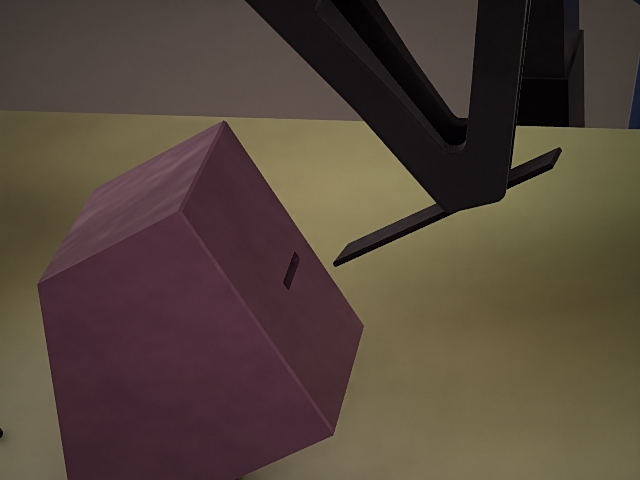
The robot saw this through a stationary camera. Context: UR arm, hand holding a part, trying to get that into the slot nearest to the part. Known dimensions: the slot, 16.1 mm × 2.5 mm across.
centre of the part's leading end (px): (340, 255)
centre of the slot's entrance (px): (291, 270)
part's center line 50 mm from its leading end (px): (526, 171)
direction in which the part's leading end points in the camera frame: [-0.85, 0.39, 0.36]
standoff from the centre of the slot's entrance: 9 mm
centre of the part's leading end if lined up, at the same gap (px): (322, 255)
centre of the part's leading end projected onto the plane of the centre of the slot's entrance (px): (311, 270)
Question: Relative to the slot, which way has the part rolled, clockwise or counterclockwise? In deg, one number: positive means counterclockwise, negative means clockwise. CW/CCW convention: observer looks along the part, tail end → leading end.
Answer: -11
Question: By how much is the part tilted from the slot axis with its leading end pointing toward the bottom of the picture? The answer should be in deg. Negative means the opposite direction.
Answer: -1
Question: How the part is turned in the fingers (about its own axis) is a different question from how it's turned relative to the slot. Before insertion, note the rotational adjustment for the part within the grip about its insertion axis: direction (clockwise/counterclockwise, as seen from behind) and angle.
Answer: Counterclockwise, 6°
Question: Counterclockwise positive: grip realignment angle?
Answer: +6°
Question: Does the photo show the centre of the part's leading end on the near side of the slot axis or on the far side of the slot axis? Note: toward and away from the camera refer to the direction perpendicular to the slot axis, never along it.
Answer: far side
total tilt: 1°
